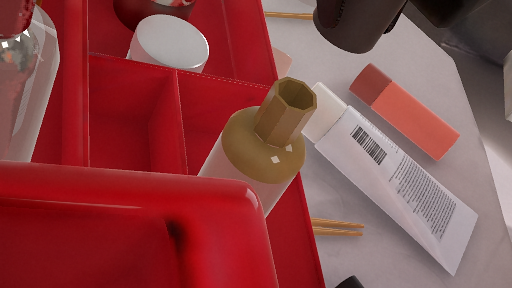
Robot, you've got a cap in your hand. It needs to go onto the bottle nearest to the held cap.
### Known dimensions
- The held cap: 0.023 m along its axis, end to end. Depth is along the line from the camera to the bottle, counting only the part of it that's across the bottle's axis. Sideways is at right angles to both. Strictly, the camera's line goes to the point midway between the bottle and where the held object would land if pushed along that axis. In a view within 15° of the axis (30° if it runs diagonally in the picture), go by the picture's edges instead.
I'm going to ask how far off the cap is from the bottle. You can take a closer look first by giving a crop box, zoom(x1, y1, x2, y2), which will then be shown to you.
zoom(220, 0, 450, 230)
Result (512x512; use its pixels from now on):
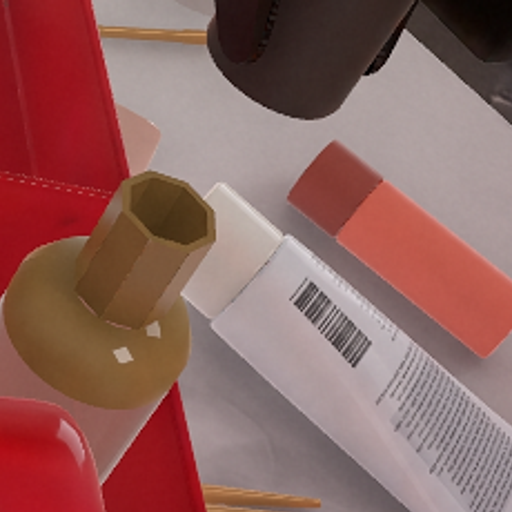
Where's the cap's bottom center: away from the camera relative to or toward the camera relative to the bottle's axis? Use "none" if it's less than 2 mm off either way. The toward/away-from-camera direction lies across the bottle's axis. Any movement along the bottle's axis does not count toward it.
Toward
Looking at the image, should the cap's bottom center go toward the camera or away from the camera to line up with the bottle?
Away
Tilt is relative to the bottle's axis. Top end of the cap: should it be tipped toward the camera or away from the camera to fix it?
toward
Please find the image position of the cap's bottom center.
(272, 69)
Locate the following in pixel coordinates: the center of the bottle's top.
(169, 210)
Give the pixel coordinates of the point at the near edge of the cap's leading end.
(250, 103)
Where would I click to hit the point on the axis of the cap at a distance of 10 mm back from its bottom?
(307, 15)
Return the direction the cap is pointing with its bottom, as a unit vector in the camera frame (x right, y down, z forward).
[-0.41, 0.64, 0.65]
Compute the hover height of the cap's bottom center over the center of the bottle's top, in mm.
36.7 mm
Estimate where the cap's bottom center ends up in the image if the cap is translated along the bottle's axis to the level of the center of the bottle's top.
(163, 238)
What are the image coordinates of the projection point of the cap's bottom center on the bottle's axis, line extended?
(276, 41)
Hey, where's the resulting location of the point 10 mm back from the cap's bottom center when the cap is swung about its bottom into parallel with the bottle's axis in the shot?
(305, 16)
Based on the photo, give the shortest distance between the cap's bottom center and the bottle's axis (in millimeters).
7.0 mm
